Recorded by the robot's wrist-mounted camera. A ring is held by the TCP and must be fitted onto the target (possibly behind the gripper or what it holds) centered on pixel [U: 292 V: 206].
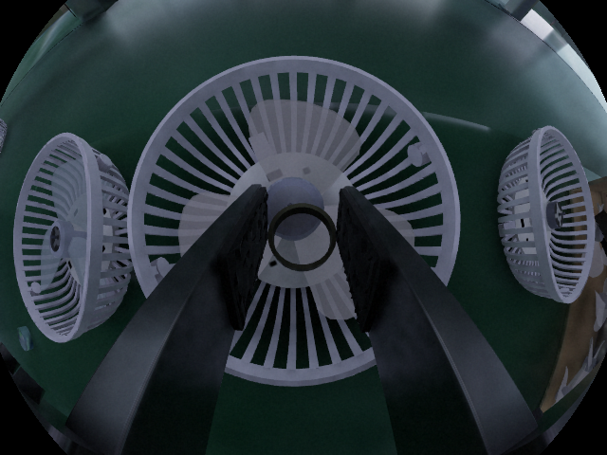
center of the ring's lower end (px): (302, 239)
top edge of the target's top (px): (292, 176)
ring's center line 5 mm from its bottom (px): (302, 236)
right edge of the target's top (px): (323, 206)
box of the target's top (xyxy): [261, 176, 322, 238]
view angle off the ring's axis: 15°

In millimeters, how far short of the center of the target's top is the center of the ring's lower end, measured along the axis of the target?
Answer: Can't tell exactly when looking along the axis: about 0 to 10 mm. A side view would settle it.
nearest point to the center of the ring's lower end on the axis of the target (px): (291, 205)
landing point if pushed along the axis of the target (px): (302, 239)
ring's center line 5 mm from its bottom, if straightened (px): (302, 239)

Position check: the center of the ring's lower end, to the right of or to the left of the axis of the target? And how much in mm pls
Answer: 4.6 mm right

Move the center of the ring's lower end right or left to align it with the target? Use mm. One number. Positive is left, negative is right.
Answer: 4.6

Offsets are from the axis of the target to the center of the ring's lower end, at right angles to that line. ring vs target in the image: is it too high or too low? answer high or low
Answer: low

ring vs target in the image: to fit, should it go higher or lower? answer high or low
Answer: high

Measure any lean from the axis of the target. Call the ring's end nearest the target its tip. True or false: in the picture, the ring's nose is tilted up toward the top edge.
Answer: False
